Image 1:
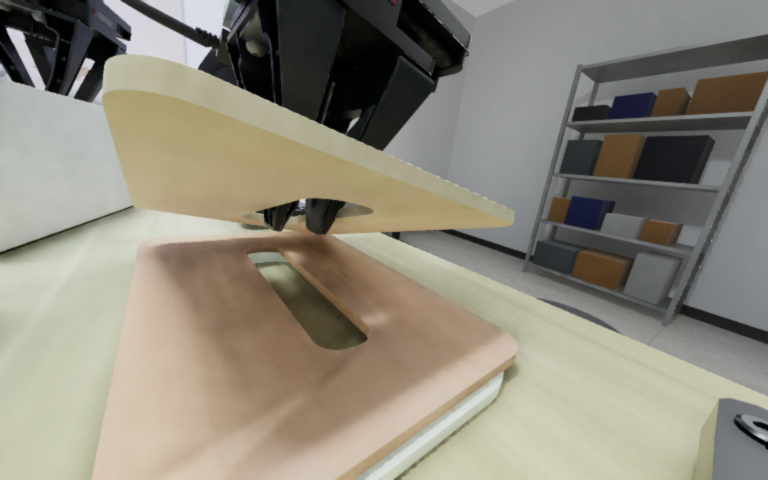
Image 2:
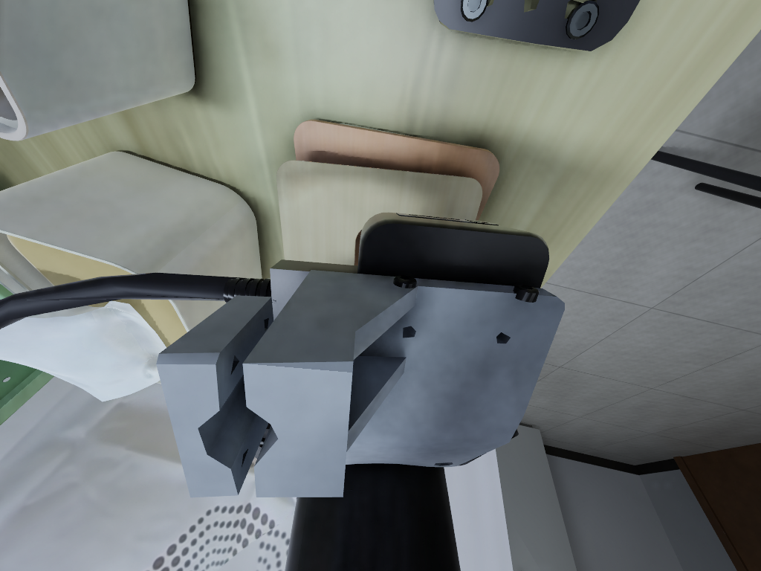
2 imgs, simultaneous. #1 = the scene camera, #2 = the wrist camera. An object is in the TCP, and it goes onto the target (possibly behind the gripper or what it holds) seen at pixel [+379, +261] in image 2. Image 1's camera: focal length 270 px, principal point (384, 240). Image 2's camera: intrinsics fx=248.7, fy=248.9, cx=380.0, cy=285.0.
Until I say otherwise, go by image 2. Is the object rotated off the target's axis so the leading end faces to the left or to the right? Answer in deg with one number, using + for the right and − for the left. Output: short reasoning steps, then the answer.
Leading end at (373, 290)
10 mm back along its center line: (373, 298)
If it were straight, that would be at (370, 301)
The difference has a component of 2.4 px to the right
At about 1.51 px/mm, that's 2.4 / 1.51 = 1.6 mm
Its tail end leans asin(1.6 / 10) = 9° that way, so its leading end points to the left
So: -9
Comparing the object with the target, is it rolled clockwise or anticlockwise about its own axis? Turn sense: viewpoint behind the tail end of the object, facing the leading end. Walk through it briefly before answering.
Across its leading end, its midline runs from (289, 286) to (451, 294)
Matched to the target, that would run from (289, 284) to (450, 296)
So it's rolled about 2° anticlockwise
So: Anticlockwise
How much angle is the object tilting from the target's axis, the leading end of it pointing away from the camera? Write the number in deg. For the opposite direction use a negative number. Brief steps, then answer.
Leading end at (373, 290)
10 mm back along its center line: (373, 298)
If it were straight, that would be at (370, 301)
The difference has a component of 2.9 px nearer to the camera
At about 0.98 px/mm, that's 2.9 / 0.98 = 3.0 mm
Its tail end leans asin(3.0 / 10) = 17° that way, so its leading end points further from the camera
So: 17
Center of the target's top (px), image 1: (292, 279)
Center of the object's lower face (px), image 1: (295, 215)
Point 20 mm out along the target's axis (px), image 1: (293, 239)
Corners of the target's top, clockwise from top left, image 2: (289, 116), (509, 154), (426, 337), (315, 315)
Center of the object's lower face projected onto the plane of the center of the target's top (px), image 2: (380, 261)
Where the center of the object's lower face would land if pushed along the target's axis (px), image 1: (292, 279)
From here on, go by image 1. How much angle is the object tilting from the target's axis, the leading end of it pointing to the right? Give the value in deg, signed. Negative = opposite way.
-4
